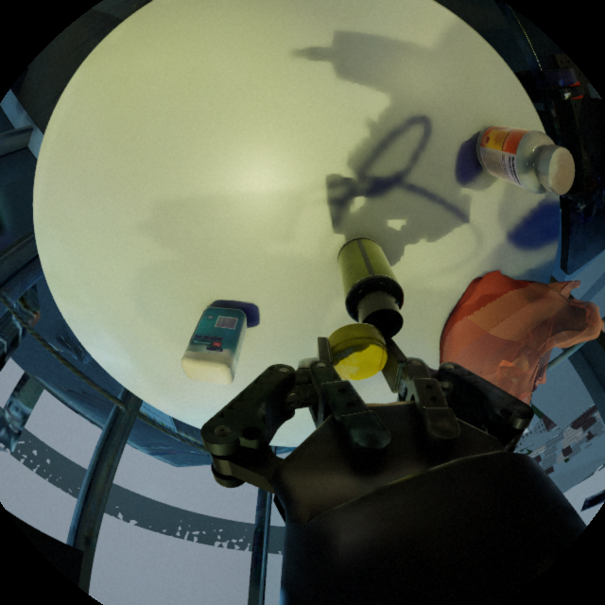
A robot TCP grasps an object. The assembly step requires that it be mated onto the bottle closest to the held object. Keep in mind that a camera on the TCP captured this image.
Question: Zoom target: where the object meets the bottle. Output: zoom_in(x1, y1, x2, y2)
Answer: zoom_in(290, 230, 450, 390)
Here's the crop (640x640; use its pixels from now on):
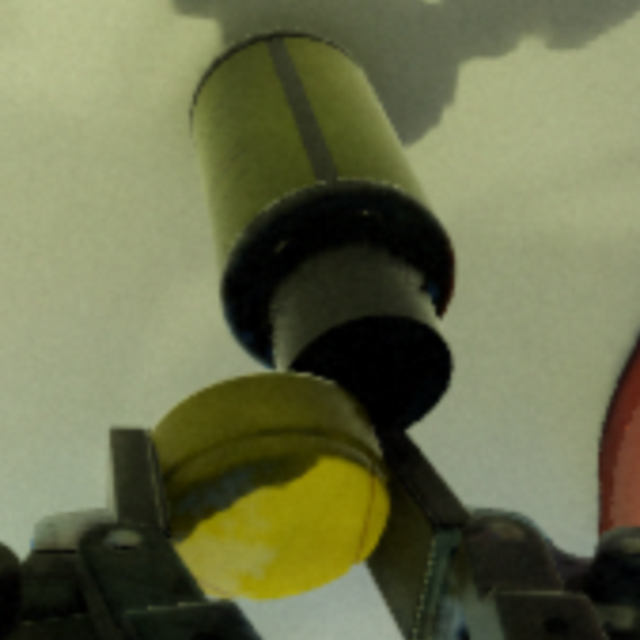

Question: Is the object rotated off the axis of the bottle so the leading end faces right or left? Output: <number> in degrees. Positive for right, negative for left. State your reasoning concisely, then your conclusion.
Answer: Leading end at (258, 456)
10 mm back along its center line: (266, 501)
If it were straight, that would be at (265, 501)
The difference has a component of 0.9 px right
At about 6.16 px/mm, that's 0.9 / 6.16 = 0.1 mm
Its back end leans asin(0.1 / 10) = 1° that way, so its leading end points left
Answer: -1
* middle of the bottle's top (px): (368, 382)
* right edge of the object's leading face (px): (372, 428)
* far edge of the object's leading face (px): (277, 524)
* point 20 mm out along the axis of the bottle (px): (391, 462)
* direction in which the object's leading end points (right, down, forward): [0.01, -0.62, 0.78]
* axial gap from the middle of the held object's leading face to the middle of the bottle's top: 17.2 mm
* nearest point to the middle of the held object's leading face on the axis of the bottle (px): (388, 450)
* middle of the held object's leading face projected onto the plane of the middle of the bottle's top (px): (246, 386)
